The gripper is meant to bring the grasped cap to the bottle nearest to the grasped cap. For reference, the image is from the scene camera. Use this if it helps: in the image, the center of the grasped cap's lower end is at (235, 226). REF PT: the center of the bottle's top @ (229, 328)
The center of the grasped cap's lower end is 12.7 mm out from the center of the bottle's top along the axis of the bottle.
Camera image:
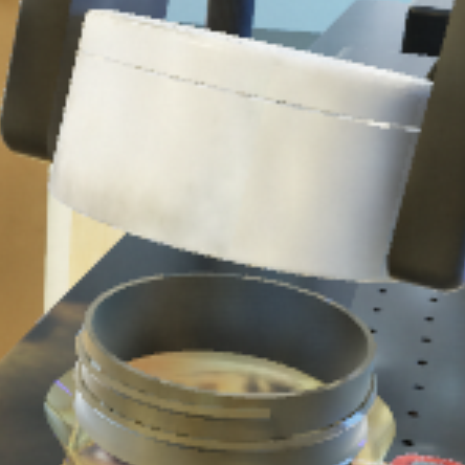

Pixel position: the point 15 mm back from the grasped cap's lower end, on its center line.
(267, 87)

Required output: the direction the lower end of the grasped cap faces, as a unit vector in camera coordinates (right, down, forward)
[-0.21, 0.94, 0.28]

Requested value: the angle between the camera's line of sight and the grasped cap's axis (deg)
81°

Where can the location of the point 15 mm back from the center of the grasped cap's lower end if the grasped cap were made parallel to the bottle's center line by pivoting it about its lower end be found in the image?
(250, 88)

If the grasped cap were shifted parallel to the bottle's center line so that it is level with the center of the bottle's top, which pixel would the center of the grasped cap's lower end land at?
(223, 333)

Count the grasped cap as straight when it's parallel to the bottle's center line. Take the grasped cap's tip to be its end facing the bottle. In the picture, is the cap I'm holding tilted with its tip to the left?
Yes

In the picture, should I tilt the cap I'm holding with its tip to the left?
No

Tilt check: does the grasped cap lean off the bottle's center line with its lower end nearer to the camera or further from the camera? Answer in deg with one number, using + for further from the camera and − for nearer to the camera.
-11

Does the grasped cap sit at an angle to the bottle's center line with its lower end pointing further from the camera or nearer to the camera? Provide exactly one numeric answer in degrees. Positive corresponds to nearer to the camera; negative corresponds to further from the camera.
11

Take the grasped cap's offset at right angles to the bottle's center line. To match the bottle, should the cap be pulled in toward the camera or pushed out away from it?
Pushed out

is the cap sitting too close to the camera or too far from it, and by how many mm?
too close to the camera, 1.5 mm
